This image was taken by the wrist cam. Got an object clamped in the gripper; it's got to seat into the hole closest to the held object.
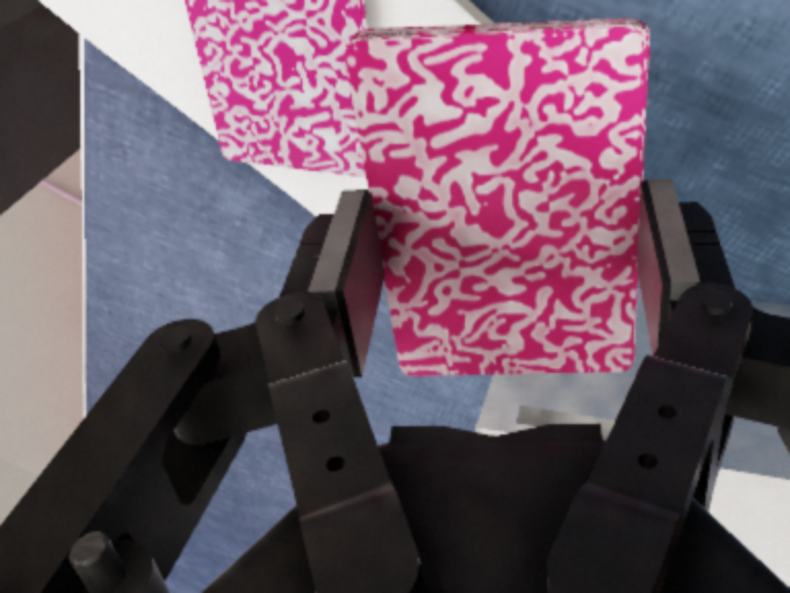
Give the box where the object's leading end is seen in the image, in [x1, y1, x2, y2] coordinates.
[404, 361, 630, 377]
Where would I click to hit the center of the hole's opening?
(616, 430)
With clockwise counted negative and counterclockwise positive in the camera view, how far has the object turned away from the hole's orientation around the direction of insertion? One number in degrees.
+12°
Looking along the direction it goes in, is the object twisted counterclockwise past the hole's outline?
Yes.
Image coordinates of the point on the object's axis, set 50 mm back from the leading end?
(505, 198)
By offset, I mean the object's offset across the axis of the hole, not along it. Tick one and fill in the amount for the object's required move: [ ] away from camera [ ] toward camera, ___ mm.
Away from camera, 17 mm
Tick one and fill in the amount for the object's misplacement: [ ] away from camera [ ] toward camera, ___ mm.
Toward camera, 17 mm
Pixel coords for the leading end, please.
(516, 369)
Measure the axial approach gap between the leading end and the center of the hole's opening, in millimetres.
44 mm
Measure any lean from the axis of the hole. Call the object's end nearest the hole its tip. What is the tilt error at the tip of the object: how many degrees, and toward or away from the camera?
4° toward the camera
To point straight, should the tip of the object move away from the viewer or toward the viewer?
away
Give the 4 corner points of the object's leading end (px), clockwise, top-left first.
(406, 364), (628, 361), (630, 375), (404, 377)
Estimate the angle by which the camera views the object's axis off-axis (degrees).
47 degrees
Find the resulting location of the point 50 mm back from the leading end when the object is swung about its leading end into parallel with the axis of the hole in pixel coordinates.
(506, 206)
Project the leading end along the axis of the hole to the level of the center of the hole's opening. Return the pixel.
(522, 477)
